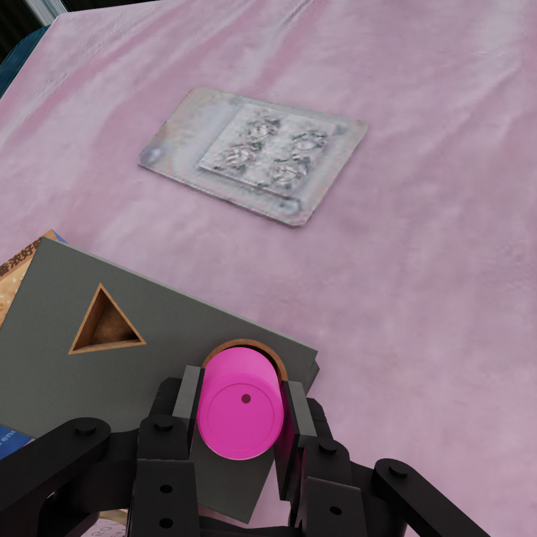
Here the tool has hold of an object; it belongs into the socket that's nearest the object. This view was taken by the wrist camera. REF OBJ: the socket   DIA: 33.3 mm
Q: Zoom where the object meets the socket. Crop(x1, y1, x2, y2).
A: crop(180, 320, 320, 460)
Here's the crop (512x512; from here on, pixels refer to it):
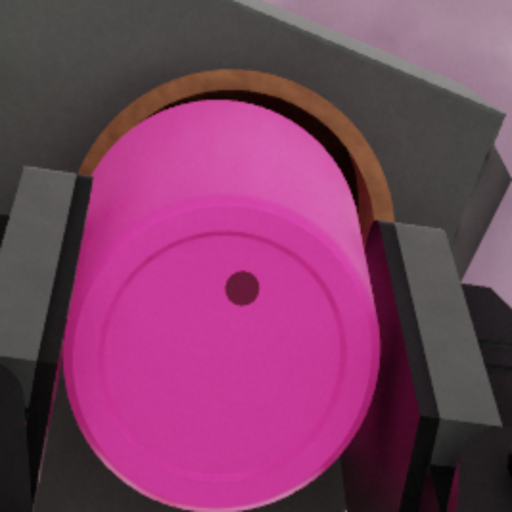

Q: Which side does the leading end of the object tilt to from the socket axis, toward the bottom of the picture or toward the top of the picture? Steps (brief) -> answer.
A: Leading end at [216, 240]
30 mm back along its center line: [227, 309]
If it were straight, that would be at [218, 300]
The difference has a component of 9.8 px toward the bottom of the picture
At about 10.66 px/mm, that's 9.8 / 10.66 = 0.9 mm
Its rear end leans asin(0.9 / 30) = 2° that way, so its leading end points toward the top of the picture
=> Up

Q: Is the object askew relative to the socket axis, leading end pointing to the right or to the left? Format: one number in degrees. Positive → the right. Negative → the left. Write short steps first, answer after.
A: Leading end at [216, 240]
30 mm back along its center line: [227, 309]
If it were straight, that would be at [218, 300]
The difference has a component of 9.0 px to the right
At about 10.52 px/mm, that's 9.0 / 10.52 = 0.9 mm
Its rear end leans asin(0.9 / 30) = 2° that way, so its leading end points to the left
=> -2
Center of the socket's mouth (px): [231, 233]
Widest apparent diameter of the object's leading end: 285 px
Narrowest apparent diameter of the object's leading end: 279 px
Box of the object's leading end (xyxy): [73, 99, 357, 381]
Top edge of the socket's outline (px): [231, 88]
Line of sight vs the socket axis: 10°
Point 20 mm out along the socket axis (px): [233, 269]

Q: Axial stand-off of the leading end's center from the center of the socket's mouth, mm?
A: Hard to tell from nearly end-on: about 0 to 17 mm. A look from the side would help.
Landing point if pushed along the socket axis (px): [216, 231]
